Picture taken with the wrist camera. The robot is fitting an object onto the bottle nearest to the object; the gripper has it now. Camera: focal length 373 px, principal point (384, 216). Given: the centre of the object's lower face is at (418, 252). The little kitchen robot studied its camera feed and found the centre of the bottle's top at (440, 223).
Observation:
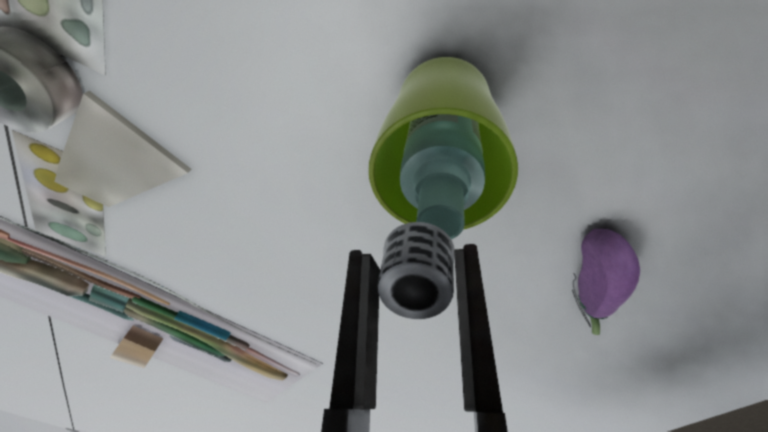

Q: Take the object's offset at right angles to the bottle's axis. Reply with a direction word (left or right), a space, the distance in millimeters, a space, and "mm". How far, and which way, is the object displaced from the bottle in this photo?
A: left 7.9 mm
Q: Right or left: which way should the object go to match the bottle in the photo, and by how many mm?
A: Right, 7.9 mm
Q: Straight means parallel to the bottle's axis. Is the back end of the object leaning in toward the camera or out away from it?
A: toward
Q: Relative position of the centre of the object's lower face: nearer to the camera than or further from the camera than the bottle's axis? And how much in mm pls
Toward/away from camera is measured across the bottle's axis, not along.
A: 0.0 mm
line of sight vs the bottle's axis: 41 degrees
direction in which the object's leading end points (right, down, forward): [0.14, -0.50, 0.85]
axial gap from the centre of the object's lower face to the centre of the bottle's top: 17.4 mm
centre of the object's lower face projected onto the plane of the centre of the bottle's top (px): (421, 222)
